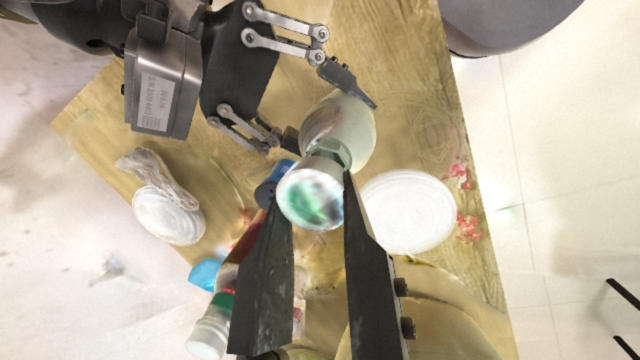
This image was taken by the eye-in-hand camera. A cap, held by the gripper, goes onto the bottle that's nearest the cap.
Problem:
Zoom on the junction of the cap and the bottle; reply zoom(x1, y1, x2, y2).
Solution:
zoom(260, 120, 380, 240)
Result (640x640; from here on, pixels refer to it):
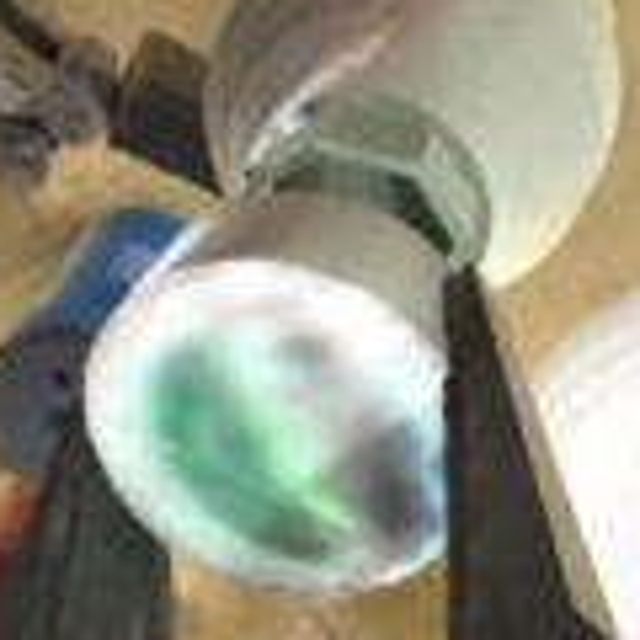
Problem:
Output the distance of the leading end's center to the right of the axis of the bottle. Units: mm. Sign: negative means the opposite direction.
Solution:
0.1
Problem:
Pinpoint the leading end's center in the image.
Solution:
(314, 353)
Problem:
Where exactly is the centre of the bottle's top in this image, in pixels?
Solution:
(346, 259)
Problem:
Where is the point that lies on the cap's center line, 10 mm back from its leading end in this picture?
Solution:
(286, 418)
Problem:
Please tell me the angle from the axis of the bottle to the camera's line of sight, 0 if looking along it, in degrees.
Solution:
27°
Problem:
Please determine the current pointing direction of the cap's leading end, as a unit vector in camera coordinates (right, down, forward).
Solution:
[0.21, -0.48, 0.85]
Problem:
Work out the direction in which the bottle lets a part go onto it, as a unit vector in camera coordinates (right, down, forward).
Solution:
[0.17, -0.47, 0.86]
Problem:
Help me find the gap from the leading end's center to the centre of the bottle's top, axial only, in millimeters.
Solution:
19.4 mm
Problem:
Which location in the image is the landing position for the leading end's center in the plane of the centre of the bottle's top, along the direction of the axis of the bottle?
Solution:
(348, 256)
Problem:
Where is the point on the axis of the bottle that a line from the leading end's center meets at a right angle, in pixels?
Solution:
(312, 356)
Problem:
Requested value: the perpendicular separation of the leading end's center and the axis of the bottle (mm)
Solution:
0.4 mm
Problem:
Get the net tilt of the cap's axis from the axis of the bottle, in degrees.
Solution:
2°
